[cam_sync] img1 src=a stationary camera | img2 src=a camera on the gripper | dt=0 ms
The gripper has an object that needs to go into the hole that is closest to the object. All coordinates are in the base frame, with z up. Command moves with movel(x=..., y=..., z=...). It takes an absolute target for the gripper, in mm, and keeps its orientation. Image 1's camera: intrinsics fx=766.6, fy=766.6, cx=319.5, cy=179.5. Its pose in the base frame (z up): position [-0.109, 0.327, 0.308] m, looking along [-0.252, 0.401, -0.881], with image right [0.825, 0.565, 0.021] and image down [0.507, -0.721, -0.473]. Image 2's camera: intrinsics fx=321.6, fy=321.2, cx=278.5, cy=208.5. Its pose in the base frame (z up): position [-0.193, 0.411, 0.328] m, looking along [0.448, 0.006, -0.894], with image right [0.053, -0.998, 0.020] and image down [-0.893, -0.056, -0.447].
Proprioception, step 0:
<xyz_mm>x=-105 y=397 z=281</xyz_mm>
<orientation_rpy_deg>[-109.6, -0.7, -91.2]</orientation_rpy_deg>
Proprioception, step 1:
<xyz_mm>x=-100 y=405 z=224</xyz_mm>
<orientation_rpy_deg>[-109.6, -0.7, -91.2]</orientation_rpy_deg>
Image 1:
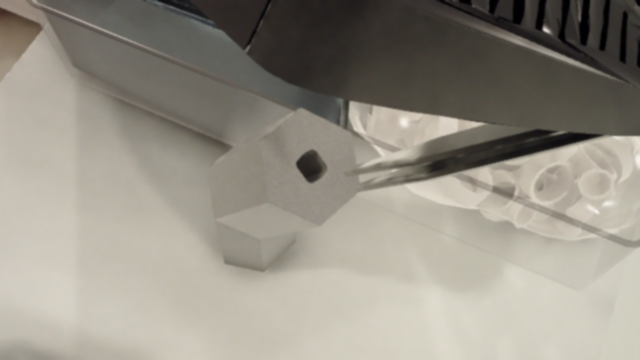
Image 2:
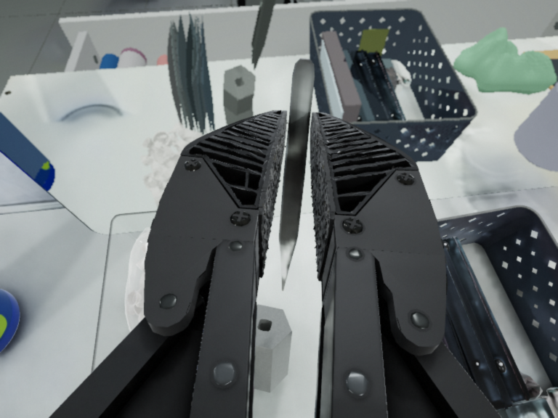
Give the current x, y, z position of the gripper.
x=-100 y=405 z=224

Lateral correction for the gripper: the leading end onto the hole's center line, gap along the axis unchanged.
movel(x=-102, y=415, z=225)

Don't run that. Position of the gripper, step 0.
x=-105 y=397 z=281

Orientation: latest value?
[-109.6, -0.7, -91.2]
